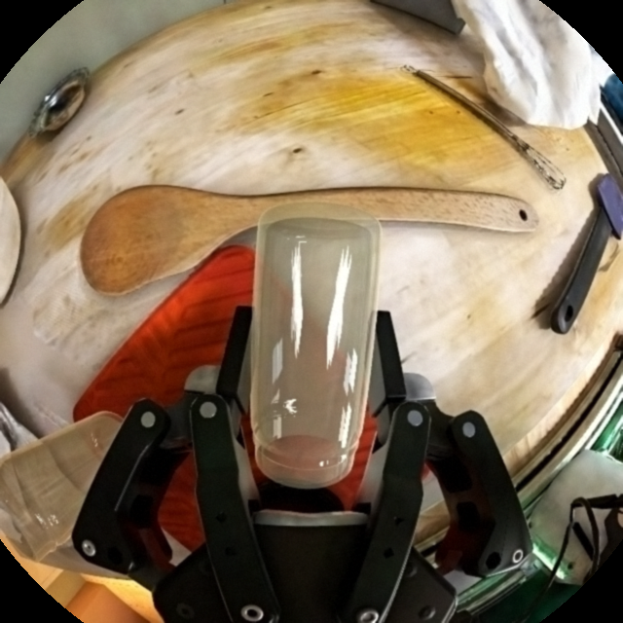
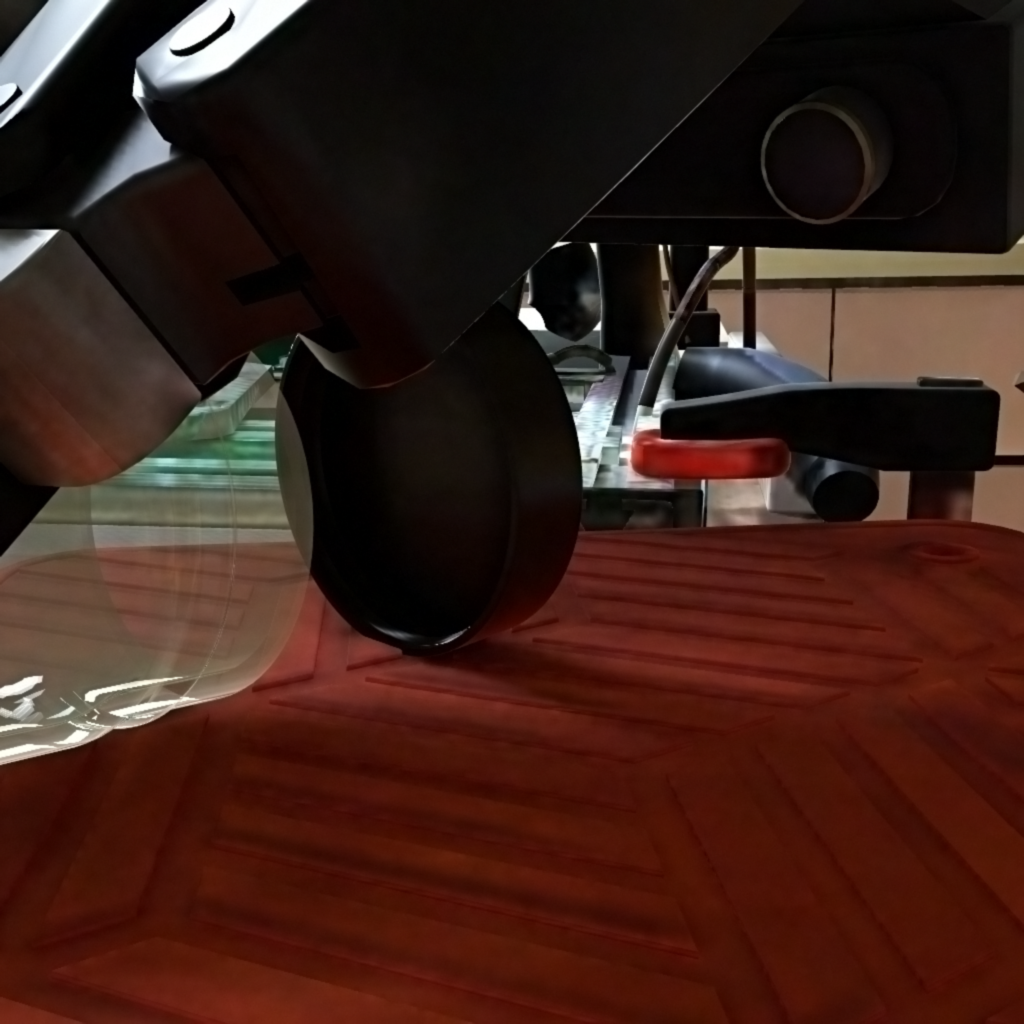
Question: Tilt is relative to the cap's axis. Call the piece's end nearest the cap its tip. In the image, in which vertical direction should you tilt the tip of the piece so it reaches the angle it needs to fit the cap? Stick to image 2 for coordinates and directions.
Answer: Up
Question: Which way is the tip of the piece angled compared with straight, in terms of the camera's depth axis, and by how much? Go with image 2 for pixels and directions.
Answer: Away from the camera, 7°
